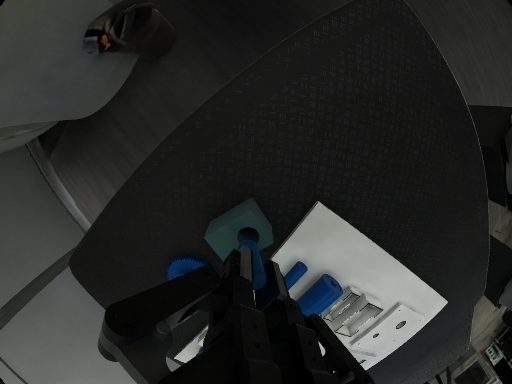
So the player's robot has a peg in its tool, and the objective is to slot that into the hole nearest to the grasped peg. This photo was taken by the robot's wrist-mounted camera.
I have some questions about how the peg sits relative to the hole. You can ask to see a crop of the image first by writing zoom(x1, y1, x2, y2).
zoom(180, 170, 280, 270)
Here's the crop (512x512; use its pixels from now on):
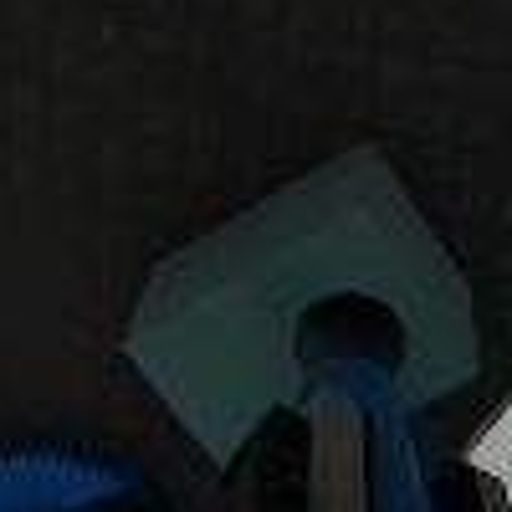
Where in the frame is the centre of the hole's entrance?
[349, 343]
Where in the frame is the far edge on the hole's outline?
[345, 392]
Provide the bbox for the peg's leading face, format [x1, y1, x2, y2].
[297, 355, 394, 442]
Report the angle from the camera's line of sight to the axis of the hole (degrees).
29.4°
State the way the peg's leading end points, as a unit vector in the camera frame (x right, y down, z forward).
[-0.12, -0.19, 0.97]
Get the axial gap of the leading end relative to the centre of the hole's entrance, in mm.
11.8 mm
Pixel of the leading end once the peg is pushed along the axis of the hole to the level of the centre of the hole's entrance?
[349, 363]
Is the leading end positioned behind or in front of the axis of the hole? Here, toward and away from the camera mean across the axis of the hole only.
Behind
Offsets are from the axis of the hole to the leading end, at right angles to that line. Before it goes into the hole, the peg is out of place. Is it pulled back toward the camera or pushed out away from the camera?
Pushed out
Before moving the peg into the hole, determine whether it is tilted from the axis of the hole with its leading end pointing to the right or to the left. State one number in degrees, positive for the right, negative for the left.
-7.1
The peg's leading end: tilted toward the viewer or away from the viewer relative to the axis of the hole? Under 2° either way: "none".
Away
